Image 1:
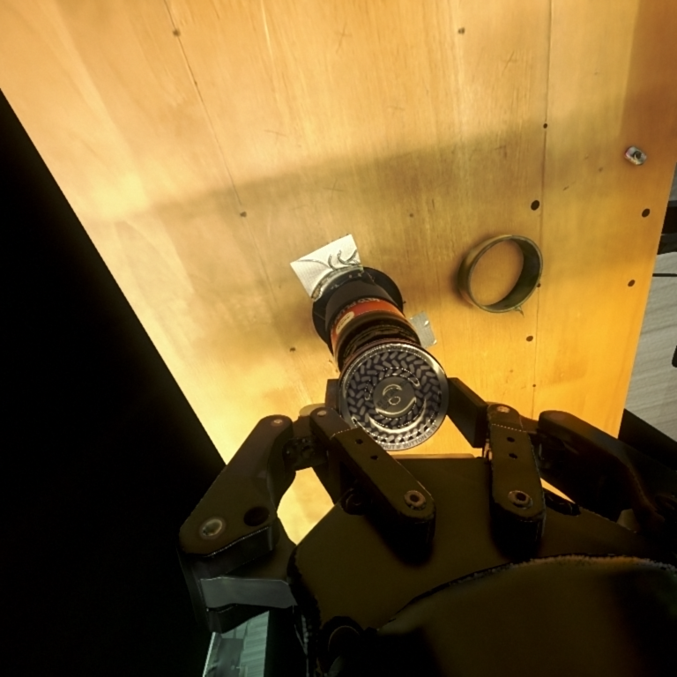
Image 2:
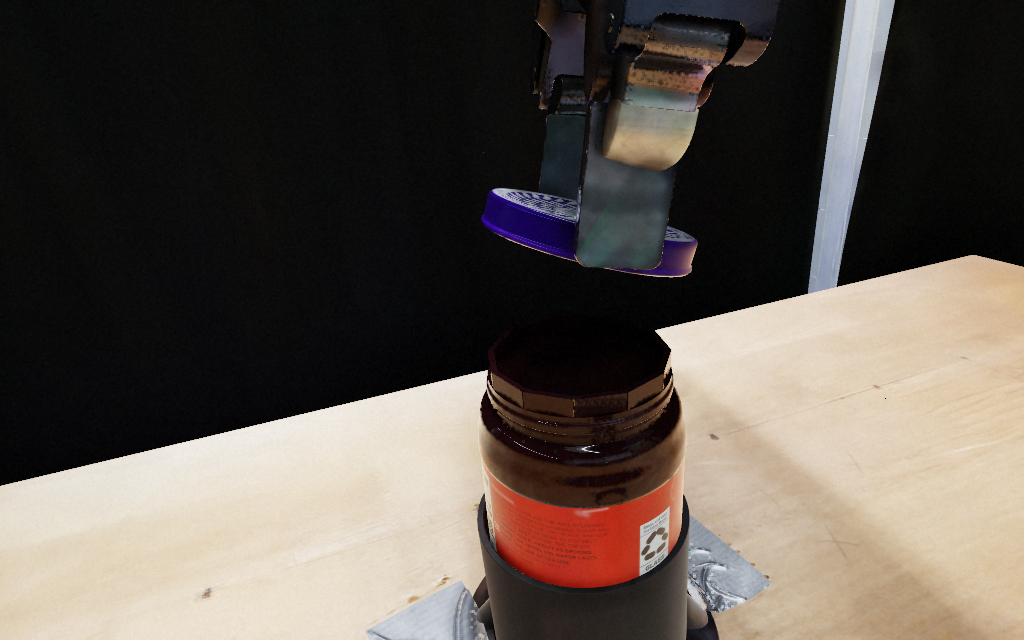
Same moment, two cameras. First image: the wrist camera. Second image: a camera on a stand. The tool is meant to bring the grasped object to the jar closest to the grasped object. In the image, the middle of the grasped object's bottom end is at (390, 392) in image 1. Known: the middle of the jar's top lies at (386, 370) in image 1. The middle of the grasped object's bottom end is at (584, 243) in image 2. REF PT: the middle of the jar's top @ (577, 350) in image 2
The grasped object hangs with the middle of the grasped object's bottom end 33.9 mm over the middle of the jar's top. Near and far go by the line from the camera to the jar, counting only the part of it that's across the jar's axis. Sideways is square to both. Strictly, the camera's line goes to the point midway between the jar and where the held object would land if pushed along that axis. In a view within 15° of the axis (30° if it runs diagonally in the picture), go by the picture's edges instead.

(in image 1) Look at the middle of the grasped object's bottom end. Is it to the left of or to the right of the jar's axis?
Left
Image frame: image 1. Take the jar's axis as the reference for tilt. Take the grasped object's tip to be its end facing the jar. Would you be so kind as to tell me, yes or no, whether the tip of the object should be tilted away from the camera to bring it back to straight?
No
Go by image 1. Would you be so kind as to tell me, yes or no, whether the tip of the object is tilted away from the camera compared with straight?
Yes
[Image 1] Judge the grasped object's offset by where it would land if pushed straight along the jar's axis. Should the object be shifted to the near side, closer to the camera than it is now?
No
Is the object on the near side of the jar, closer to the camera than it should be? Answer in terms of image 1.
Yes
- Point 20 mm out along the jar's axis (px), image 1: (393, 386)
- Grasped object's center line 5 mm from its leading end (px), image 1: (392, 395)
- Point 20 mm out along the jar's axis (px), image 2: (575, 293)
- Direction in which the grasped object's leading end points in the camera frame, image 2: [-0.21, 0.93, 0.31]
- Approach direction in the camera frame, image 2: [0.08, 0.91, 0.41]
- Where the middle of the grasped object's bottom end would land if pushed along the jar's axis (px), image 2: (586, 340)
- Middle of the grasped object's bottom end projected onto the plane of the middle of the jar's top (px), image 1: (378, 365)
